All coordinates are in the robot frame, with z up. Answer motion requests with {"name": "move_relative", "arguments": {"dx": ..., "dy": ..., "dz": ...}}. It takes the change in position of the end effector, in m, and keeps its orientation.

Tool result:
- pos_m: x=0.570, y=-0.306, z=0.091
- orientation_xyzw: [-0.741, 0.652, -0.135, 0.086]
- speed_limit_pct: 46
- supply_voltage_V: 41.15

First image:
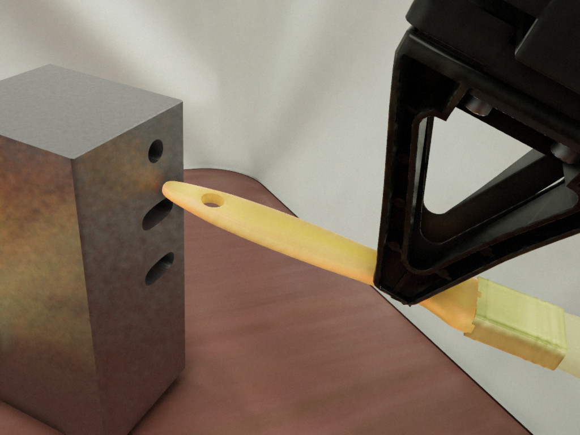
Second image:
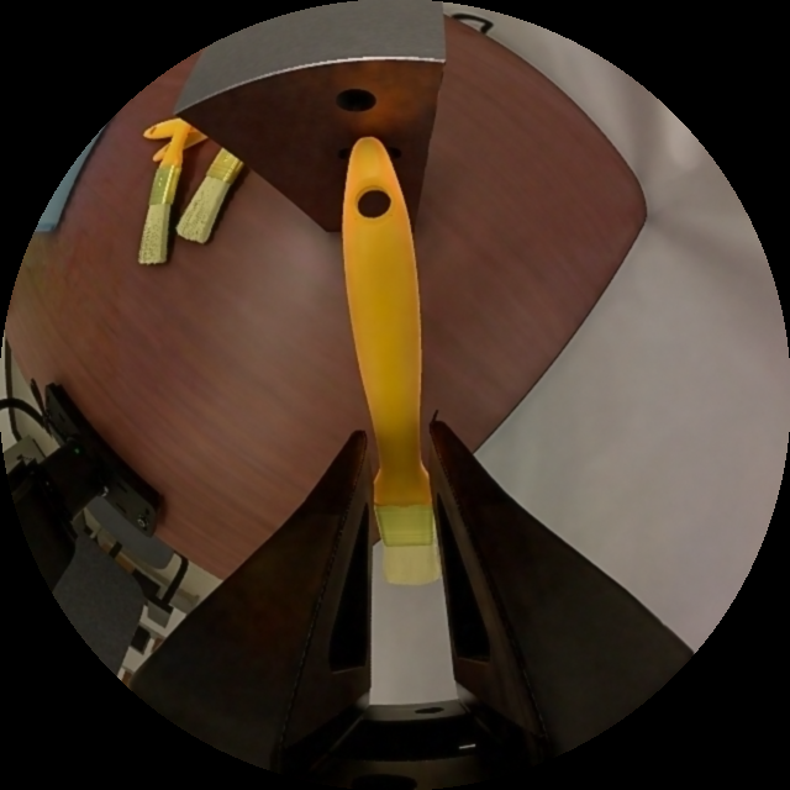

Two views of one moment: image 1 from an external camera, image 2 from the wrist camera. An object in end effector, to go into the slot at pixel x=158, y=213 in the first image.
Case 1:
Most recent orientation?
[-0.741, 0.652, -0.135, 0.086]
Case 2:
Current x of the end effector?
0.570
